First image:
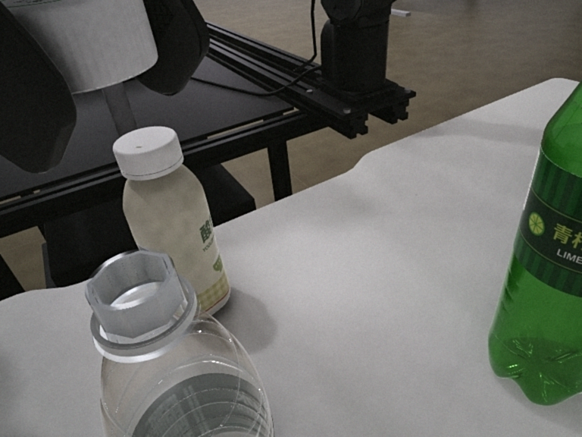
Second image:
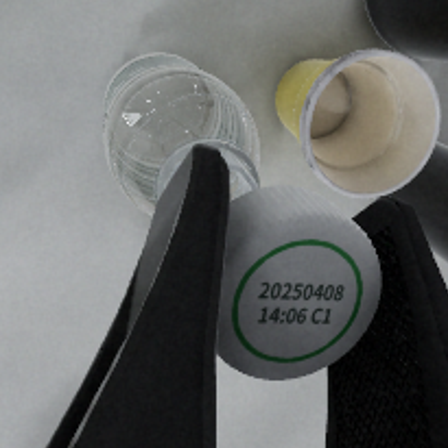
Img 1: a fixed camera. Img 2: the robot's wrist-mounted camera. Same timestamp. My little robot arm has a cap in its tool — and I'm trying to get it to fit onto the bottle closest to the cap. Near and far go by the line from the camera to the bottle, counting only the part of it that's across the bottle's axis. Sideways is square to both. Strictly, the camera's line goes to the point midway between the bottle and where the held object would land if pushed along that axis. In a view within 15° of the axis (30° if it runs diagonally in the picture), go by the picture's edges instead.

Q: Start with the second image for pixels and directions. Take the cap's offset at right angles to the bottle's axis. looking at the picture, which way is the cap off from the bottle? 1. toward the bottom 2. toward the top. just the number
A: 2

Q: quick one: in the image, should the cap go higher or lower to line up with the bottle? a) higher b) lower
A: b

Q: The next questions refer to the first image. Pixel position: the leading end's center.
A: (83, 71)

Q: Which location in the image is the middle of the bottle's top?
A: (130, 276)

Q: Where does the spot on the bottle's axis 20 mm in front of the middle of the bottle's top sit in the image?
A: (105, 221)

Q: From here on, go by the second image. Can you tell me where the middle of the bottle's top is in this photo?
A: (218, 205)

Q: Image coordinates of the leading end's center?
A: (274, 264)

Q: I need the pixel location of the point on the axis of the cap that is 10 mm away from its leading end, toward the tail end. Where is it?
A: (291, 290)

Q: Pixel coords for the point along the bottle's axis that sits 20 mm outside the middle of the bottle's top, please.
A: (234, 231)

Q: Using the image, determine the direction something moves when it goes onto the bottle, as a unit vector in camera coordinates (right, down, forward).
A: [-0.34, -0.29, 0.89]

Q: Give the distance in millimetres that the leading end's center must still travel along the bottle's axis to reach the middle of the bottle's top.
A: 57.8 mm

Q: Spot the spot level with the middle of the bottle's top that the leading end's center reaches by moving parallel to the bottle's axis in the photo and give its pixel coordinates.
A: (214, 174)

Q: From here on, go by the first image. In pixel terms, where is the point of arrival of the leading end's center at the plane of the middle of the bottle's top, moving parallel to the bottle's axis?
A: (161, 274)

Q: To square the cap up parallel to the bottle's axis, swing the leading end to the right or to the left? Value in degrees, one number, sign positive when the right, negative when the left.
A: 0
